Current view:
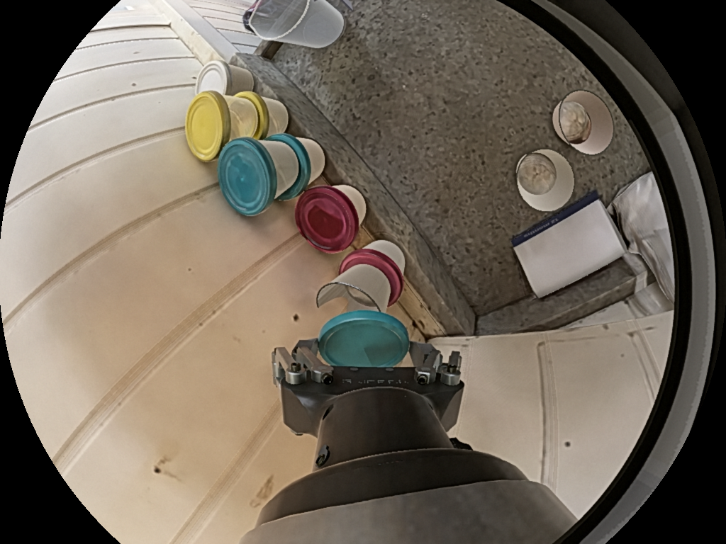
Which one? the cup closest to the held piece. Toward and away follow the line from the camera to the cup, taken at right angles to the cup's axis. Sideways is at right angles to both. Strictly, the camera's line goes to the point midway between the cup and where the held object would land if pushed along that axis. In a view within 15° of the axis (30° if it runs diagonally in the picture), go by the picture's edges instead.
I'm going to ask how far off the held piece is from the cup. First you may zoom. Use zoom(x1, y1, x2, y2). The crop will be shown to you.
zoom(310, 260, 510, 460)
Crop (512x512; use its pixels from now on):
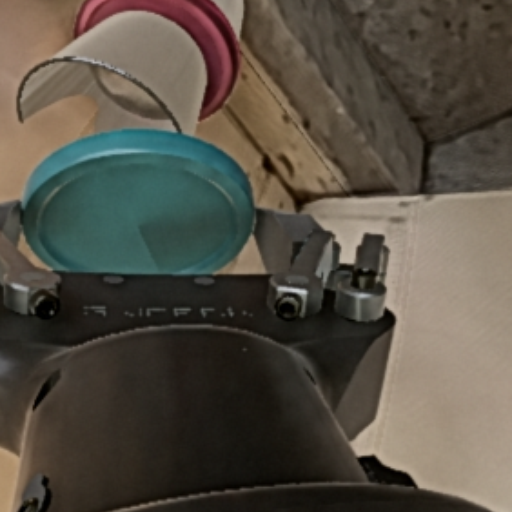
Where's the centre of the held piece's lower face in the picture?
(137, 212)
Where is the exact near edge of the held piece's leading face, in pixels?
(184, 133)
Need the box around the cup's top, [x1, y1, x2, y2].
[15, 58, 187, 206]
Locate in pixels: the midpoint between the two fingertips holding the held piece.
(136, 208)
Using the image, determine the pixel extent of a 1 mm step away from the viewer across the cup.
1.6
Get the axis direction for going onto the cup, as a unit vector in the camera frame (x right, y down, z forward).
[0.39, -0.51, 0.76]
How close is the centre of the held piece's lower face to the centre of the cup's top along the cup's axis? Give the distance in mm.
32 mm
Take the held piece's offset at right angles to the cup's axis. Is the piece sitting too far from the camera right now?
No
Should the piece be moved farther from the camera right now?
Yes
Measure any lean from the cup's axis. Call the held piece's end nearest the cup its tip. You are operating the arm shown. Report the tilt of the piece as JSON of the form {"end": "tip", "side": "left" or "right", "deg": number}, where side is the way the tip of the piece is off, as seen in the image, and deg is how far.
{"end": "tip", "side": "left", "deg": 23}
